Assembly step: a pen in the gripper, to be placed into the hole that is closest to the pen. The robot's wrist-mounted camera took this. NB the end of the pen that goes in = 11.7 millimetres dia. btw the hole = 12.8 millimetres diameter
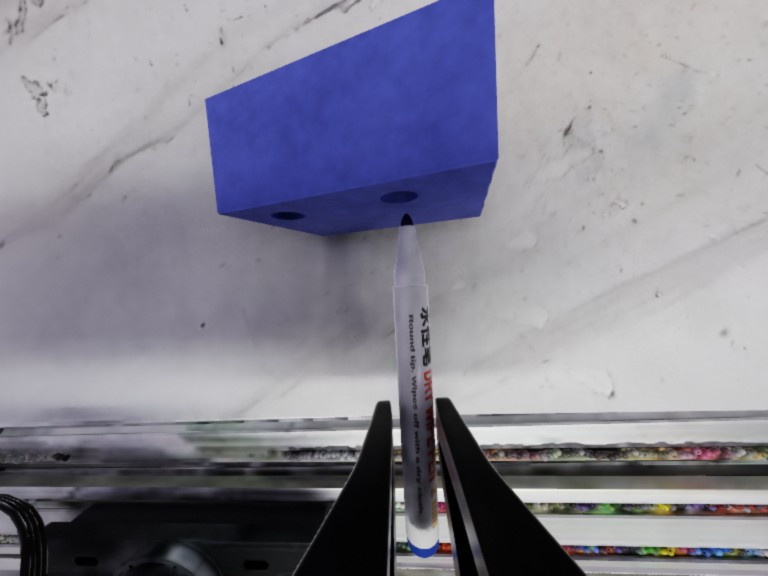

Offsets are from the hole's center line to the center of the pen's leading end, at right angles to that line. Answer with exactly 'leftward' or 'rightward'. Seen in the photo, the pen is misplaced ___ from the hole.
rightward

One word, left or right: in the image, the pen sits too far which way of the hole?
right

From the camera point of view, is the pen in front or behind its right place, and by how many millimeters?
Behind, 9.0 mm

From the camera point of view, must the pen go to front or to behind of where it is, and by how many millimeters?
To front, 9.0 mm

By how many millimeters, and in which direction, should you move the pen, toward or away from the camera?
9.0 mm toward the camera

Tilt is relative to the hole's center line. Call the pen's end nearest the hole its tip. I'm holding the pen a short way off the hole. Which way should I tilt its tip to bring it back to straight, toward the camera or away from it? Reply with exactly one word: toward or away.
toward

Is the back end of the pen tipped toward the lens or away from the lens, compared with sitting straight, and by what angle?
Toward the lens, 2°

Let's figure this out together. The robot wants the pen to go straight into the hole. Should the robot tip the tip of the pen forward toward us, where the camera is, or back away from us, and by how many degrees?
Forward toward us, 2 degrees.
